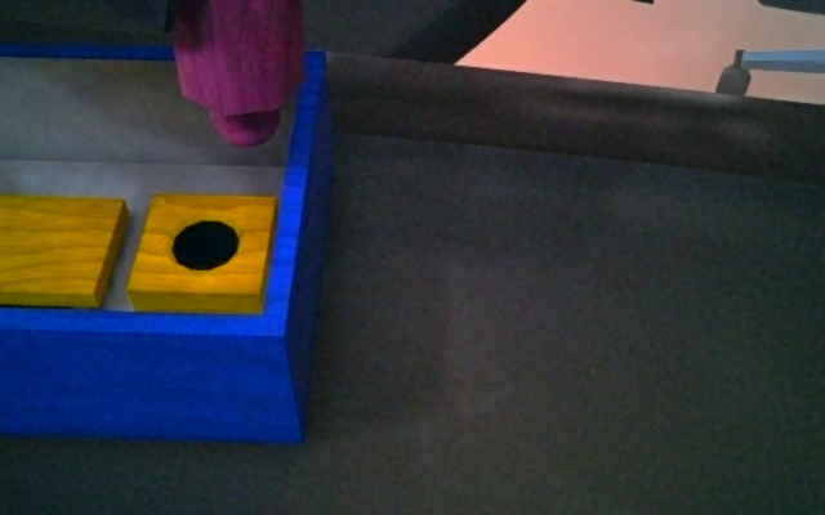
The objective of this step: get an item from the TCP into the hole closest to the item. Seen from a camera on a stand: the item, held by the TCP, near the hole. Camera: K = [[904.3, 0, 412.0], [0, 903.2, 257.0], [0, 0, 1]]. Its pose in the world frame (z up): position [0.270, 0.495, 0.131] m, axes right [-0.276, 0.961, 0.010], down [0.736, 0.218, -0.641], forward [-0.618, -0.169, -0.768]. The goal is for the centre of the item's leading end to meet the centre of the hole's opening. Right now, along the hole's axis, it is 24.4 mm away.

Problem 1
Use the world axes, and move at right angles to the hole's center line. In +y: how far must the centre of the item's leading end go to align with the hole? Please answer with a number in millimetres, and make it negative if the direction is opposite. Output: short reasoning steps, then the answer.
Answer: Move right ≈ -10.3 mm, along [-0.53, 0.85, 0.00]
Move away from the camera ≈ 1.7 mm, along [-0.85, -0.53, 0.00]
y: -10.3 × 0.85 + 1.7 × -0.53 = -9.7 mm
=> -9.7
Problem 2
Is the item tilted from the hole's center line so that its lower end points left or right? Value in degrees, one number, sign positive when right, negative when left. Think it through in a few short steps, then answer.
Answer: Lower end at (248, 129)
20 mm back along its center line: (235, 21)
If it were straight, that would be at (228, 18)
The difference has a component of 5.9 px right
At about 7.55 px/mm, that's 5.9 / 7.55 = 0.8 mm
Its upper end leans asin(0.8 / 20) = 2° that way, so its lower end points left
=> -2
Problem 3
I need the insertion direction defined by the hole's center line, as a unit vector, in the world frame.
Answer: [0.00, 0.00, -1.00]
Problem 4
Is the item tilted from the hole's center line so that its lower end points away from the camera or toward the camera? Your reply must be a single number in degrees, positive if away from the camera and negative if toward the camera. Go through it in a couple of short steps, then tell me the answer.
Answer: Lower end at (248, 129)
20 mm back along its center line: (235, 21)
If it were straight, that would be at (228, 18)
The difference has a component of 4.2 px toward the camera
At about 4.46 px/mm, that's 4.2 / 4.46 = 0.9 mm
Its upper end leans asin(0.9 / 20) = 3° that way, so its lower end points away from the camera
=> 3
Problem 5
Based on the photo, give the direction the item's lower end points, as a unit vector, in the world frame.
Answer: [-0.02, -0.06, -1.00]
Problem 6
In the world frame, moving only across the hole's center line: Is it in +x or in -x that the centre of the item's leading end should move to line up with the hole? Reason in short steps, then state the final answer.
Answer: Move right ≈ -10.3 mm, along [-0.53, 0.85, 0.00]
Move away from the camera ≈ 1.7 mm, along [-0.85, -0.53, 0.00]
x: -10.3 × -0.53 + 1.7 × -0.85 = 4.0 mm
=> +x
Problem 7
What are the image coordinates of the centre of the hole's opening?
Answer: (204, 241)
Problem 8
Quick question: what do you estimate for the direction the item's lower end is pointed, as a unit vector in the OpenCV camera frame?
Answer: [-0.06, 0.61, 0.79]
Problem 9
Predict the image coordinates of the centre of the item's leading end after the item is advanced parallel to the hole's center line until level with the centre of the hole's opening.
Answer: (266, 236)
